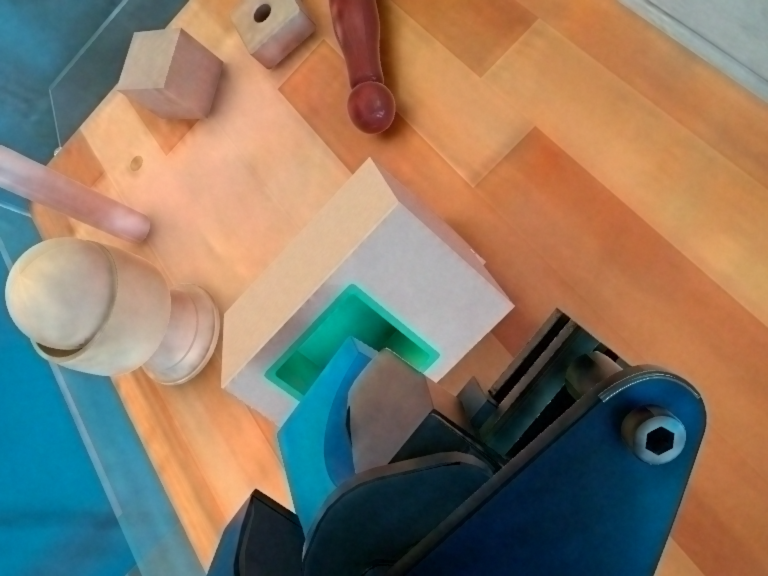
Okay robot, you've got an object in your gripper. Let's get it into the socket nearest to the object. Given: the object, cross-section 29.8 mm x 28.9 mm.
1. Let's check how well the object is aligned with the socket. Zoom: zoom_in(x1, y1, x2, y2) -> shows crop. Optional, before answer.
zoom_in(190, 220, 480, 510)
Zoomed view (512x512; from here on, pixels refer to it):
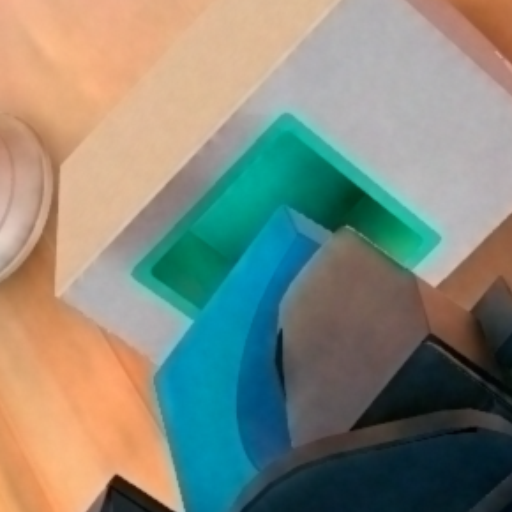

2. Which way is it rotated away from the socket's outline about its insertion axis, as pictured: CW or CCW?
CCW

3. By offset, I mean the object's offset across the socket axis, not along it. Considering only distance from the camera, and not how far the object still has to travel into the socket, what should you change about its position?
Move it farther from the camera

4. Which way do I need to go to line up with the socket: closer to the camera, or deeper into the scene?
Deeper into the scene.

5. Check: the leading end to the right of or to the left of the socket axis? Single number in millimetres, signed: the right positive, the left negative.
-1.4

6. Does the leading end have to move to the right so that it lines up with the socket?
Yes

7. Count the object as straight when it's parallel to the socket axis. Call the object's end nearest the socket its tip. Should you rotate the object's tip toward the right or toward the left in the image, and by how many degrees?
Toward the right, 5°

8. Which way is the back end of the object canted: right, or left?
It's canted right.

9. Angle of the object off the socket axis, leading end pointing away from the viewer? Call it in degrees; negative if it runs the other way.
1

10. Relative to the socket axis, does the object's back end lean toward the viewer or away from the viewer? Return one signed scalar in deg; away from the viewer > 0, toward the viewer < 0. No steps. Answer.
-1

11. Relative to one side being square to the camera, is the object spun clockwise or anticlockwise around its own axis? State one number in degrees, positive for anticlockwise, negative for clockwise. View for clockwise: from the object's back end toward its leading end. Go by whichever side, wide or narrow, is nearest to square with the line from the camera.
32
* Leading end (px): [300, 337]
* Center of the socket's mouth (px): [288, 256]
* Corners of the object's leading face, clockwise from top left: [280, 199], [445, 298], [318, 462], [148, 377]
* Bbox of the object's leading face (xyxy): [148, 199, 445, 462]
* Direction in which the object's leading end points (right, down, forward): [-0.25, -0.35, 0.90]

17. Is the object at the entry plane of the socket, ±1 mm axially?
No
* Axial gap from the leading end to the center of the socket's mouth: 25.4 mm
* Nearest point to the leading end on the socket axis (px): [314, 348]
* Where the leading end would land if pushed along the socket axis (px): [276, 245]
